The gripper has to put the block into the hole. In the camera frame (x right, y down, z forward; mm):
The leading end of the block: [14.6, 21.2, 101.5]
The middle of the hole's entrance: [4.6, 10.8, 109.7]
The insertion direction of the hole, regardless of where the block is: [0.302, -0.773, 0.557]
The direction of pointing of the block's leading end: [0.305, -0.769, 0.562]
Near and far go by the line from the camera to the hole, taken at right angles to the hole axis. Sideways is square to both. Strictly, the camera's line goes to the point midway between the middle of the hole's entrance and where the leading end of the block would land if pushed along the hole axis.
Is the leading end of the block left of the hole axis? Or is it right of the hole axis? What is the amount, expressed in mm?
Right, 13.4 mm
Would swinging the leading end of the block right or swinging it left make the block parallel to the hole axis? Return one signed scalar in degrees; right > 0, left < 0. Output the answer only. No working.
0
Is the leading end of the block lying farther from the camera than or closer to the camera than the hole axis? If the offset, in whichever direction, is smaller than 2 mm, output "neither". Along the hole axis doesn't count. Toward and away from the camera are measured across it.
neither
